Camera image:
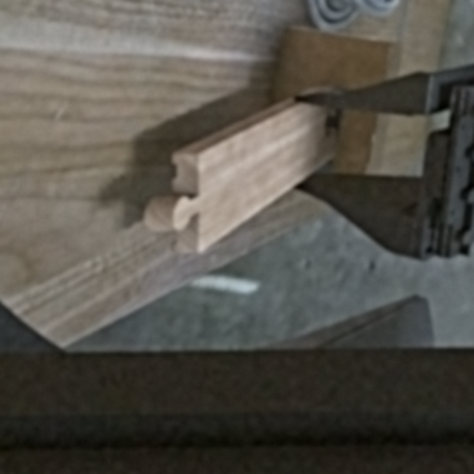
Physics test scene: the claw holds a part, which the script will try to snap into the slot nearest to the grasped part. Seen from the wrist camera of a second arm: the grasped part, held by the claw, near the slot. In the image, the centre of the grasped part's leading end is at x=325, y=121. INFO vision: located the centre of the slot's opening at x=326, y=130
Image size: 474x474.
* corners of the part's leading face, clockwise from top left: x=315, y=86, x=336, y=85, x=336, y=156, x=315, y=156
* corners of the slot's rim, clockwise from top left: x=322, y=93, x=344, y=96, x=329, y=168, x=307, y=165
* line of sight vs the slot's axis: 17°
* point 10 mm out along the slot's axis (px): x=320, y=132
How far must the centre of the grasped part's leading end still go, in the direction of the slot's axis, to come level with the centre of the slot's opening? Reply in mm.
Can't tell exactly at this size: roughly 0 to 48 mm. A closer look would settle it.
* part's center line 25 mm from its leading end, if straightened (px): x=311, y=125
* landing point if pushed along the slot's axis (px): x=330, y=119
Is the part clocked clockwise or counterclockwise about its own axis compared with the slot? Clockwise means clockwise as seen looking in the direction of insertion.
counterclockwise
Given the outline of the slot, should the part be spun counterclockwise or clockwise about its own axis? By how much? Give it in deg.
10° clockwise
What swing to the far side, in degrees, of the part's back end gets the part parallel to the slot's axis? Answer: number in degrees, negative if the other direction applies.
-5
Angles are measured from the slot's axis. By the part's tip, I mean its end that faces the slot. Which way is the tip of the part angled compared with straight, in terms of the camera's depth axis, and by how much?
Toward the camera, 5°
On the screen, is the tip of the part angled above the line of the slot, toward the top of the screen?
Yes
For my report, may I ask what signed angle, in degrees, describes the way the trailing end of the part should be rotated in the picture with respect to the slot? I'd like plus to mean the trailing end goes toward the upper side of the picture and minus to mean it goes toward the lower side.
+5°
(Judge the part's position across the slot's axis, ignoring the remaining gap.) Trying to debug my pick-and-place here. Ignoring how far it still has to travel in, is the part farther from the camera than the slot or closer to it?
Closer
